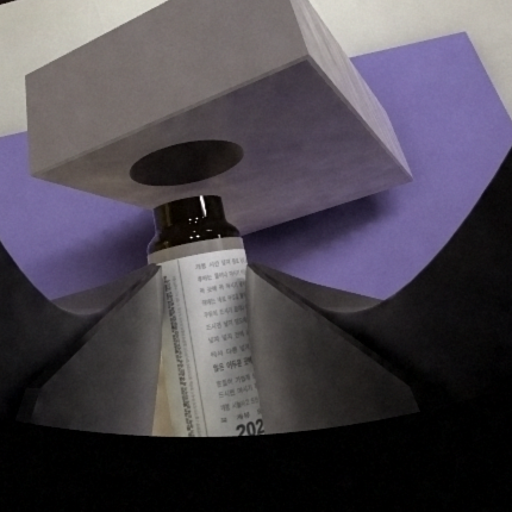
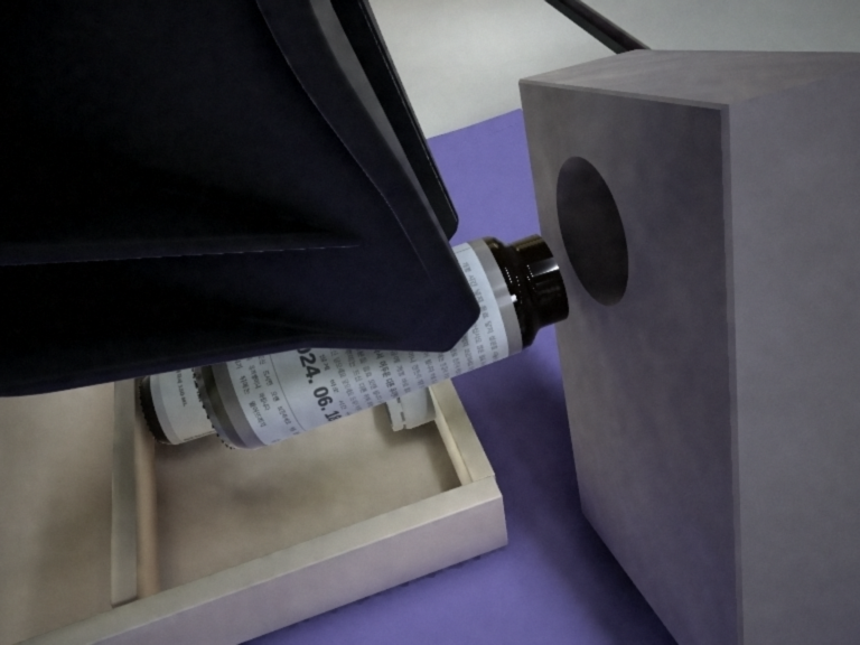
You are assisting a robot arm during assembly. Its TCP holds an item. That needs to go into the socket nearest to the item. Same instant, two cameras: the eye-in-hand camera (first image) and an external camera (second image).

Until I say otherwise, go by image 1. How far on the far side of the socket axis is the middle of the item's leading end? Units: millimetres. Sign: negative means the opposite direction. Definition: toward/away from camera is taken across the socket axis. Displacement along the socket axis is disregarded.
11.5

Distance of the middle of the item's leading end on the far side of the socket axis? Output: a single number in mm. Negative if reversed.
11.5

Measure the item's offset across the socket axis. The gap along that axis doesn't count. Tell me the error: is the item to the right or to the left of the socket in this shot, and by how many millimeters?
To the left, 1.9 millimeters

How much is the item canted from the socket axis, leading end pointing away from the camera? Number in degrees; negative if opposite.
-6

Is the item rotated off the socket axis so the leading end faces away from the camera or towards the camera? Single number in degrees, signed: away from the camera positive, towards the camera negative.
-6

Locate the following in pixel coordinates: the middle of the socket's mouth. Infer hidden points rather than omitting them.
(187, 164)

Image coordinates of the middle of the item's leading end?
(187, 204)

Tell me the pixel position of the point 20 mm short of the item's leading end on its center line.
(201, 286)

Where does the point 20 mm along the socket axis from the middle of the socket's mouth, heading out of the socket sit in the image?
(203, 246)

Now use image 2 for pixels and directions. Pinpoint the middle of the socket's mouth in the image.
(589, 232)

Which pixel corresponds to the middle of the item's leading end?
(549, 276)

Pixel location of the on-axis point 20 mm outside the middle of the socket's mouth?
(489, 261)

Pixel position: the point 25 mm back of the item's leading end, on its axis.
(432, 319)

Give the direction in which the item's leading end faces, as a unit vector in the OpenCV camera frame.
[0.94, -0.34, 0.06]

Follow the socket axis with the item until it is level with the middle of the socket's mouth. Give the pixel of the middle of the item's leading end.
(579, 268)

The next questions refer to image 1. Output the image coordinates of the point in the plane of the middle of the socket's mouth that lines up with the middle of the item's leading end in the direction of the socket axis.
(182, 181)

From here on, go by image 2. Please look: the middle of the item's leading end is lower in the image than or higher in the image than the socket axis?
lower

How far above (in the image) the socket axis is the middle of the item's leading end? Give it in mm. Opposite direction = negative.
-6.0

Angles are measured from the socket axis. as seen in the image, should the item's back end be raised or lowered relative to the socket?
it should be raised.

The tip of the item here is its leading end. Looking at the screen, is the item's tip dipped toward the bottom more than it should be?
No
